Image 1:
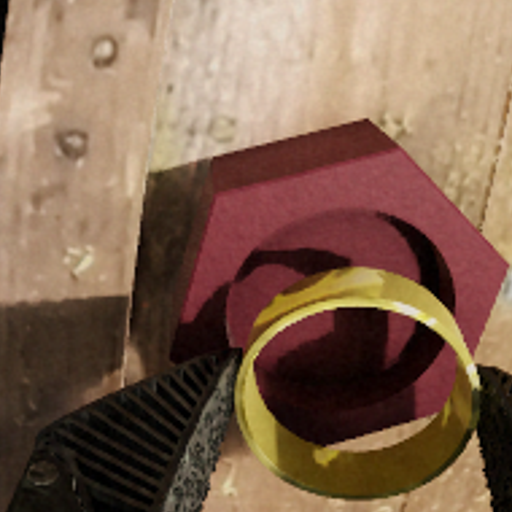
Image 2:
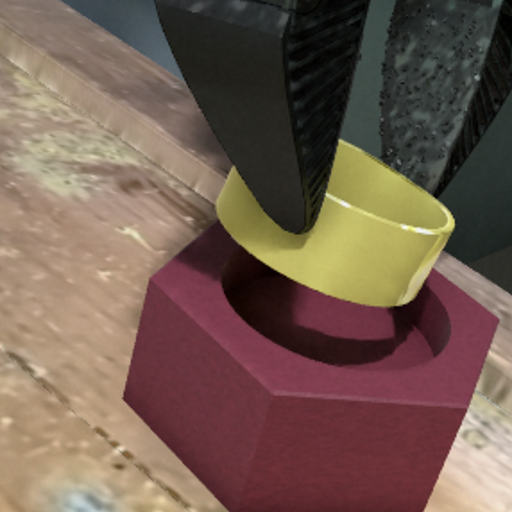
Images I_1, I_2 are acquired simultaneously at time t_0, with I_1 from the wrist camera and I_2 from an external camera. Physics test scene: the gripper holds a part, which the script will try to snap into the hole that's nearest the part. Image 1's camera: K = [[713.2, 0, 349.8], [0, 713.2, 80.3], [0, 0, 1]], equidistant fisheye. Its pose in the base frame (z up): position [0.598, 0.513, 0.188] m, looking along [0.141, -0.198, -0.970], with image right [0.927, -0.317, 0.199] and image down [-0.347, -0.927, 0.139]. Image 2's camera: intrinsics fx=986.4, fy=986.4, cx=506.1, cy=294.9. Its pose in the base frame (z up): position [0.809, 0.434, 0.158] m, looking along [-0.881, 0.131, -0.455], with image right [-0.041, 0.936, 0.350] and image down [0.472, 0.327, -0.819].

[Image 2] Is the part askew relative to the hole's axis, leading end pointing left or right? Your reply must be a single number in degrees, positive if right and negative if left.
-9
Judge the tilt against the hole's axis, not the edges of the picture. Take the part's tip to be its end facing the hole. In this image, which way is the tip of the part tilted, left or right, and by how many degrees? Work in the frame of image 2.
Left, 9 degrees
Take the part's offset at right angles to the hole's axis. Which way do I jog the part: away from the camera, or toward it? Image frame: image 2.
toward
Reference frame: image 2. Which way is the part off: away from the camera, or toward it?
away
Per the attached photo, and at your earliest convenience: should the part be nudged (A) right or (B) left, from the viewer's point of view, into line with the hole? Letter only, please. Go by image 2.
A
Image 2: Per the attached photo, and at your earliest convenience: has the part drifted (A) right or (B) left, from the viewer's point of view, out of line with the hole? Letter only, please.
B
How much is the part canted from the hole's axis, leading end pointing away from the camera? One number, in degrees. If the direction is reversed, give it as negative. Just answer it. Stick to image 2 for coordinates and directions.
-8
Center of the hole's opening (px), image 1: (343, 316)
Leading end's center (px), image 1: (355, 367)
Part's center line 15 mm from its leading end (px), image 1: (357, 396)
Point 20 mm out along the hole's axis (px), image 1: (361, 356)
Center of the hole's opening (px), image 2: (340, 298)
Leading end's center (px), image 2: (319, 248)
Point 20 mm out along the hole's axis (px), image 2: (363, 228)
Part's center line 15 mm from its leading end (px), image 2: (346, 194)
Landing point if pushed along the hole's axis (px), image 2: (308, 283)
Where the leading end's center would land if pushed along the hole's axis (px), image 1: (346, 347)
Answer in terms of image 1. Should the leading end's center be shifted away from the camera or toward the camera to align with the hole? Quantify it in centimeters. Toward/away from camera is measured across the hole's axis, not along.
Toward, 0.8 cm
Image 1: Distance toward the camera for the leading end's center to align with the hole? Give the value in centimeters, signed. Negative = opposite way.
0.8
